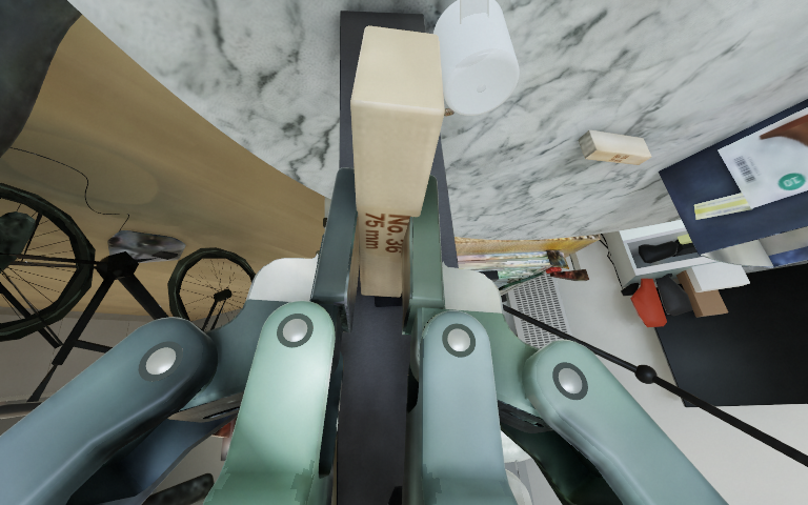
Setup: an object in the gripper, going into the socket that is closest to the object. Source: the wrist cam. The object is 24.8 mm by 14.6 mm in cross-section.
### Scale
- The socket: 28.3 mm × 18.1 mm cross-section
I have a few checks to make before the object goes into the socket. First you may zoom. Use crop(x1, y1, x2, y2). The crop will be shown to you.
crop(190, 30, 550, 390)
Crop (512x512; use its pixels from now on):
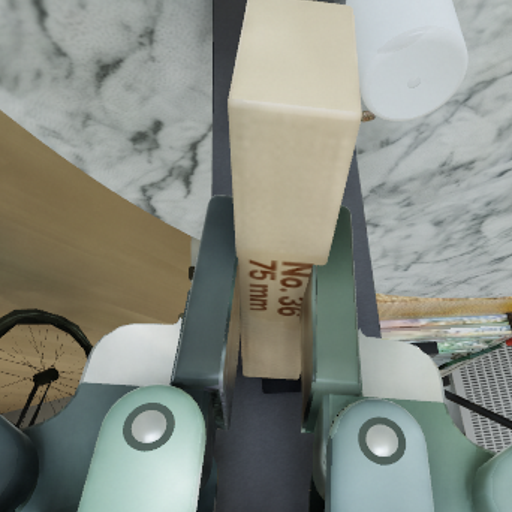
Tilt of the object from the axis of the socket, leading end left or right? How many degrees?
left, 0.4°
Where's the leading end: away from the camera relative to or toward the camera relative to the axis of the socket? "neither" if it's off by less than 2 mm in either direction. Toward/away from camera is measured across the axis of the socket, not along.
neither
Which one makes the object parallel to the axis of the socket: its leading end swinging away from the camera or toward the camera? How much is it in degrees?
away, 10.5°
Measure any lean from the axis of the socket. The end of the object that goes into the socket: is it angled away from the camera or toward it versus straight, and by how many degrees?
Toward the camera, 10.5°
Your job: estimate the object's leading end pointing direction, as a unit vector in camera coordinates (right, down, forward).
[-0.10, 0.51, 0.85]
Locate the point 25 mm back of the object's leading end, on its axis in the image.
[278, 283]
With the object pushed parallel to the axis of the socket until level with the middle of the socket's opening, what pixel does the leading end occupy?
[273, 342]
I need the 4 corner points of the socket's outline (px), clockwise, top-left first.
[258, 298], [319, 296], [327, 390], [262, 394]
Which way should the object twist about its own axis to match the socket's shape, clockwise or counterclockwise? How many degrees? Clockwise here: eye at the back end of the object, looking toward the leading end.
counterclockwise, 6.2°
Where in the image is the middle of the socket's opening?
[292, 342]
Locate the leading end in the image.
[273, 336]
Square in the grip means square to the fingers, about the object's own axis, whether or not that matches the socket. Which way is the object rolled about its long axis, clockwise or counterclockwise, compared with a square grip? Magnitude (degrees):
counterclockwise, 0.3°
